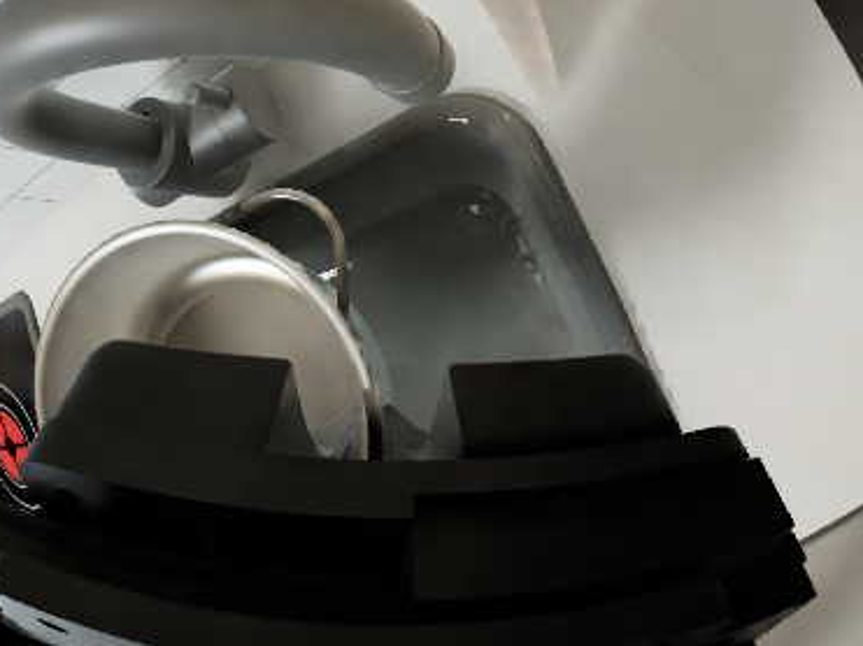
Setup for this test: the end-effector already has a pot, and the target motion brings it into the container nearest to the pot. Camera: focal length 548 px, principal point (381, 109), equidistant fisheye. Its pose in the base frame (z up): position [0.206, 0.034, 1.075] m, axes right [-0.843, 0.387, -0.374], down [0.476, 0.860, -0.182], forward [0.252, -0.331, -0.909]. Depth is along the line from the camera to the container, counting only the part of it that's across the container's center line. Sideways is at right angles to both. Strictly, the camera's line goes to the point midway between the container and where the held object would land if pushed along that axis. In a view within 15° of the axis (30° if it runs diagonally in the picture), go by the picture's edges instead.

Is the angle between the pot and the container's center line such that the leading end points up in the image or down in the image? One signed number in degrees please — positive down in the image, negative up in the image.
+1.0

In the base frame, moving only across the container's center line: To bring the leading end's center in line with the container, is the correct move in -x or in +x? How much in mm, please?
-x, 11.4 mm

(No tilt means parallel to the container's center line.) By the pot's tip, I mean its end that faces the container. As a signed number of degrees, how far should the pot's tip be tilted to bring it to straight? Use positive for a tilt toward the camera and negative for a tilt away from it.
+13.0°

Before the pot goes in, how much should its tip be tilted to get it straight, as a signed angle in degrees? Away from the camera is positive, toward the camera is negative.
-13.0°

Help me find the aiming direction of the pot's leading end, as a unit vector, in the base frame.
[0.22, 0.05, -0.97]

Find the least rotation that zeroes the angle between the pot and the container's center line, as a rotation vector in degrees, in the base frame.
[-3, 13, 0]

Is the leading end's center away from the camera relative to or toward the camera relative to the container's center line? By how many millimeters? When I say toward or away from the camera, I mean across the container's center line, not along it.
Away, 8.9 mm

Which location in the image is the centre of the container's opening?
(311, 414)

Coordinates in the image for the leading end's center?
(249, 396)

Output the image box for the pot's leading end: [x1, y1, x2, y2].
[141, 267, 381, 517]

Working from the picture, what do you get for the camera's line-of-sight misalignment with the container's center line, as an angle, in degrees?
35.4°

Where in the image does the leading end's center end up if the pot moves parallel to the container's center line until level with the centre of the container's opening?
(273, 386)

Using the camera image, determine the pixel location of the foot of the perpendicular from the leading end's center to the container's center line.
(288, 427)
